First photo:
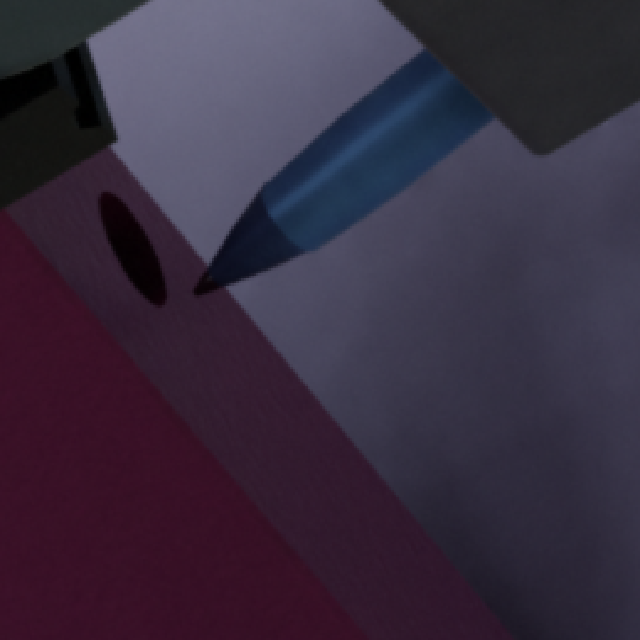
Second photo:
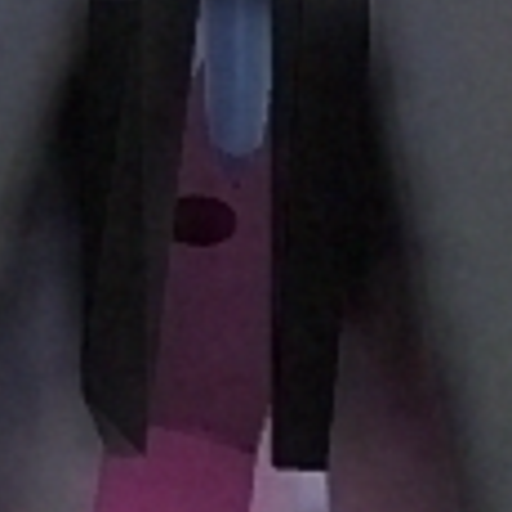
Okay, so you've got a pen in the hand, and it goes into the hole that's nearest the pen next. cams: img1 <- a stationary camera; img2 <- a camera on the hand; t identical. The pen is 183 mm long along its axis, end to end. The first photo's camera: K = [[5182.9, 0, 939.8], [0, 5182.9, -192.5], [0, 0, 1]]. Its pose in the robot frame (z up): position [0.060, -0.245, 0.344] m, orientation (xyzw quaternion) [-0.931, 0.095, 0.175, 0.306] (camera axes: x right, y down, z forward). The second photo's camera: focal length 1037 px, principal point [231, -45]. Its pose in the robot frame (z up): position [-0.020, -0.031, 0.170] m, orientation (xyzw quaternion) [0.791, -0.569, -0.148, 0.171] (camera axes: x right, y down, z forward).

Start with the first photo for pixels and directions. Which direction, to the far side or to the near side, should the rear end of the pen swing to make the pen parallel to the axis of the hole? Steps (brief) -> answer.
If it were straight, the pen would be seen about 74° from end-on
It's seen about 67° from end-on
Its rear end leans 74 - 67 = 7° to the near side, so its leading end points to the far side
Answer: Far side

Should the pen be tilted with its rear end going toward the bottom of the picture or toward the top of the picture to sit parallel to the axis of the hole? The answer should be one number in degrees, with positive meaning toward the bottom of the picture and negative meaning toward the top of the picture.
10

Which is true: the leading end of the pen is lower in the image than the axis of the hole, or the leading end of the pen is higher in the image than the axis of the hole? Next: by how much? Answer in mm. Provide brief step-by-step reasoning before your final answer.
Leading end at [195, 293], hole at [133, 249]
Gap along the axis ≈ 2.6 mm
Pushed straight in, it lands at [163, 310]
Its miss has a component of 68.7 px toward the bottom of the picture
Scale that way ≈ 14.39 px/mm
Offset = 68.7 / 14.39 = 4.8 mm
Answer: Lower, 4.8 mm

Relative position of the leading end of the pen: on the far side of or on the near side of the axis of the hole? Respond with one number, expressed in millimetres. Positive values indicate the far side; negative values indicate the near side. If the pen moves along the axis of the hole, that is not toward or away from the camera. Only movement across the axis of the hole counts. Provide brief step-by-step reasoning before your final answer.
The first photo: leading end at [195, 293], hole at [133, 249]
The second photo: leading end at [235, 188], hole at [198, 219]
Let g be the gap along the axis, d the offset away from the first photo's camera, and s the offset downward in the first photo
s ≈ 4.8 mm
In the first photo it looks 2.3 mm out along the axis: 0.96 g + 0.28 d = 2.3
In the second photo it looks 4.0 mm across the axis (right is positive): -0.63 d + 0.78 s = 4.0
Solving: g = 2.5 mm, d = -0.4 mm
Answer: -0.4
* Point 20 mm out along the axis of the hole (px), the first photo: [381, 115]
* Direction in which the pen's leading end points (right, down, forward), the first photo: [-0.76, 0.61, 0.22]
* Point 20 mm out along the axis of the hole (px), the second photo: [208, 69]
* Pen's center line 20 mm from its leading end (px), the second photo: [235, 61]
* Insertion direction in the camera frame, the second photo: [-0.07, 0.89, 0.44]
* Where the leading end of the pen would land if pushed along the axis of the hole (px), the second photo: [233, 206]

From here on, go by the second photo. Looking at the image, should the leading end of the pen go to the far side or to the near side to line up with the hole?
Near side
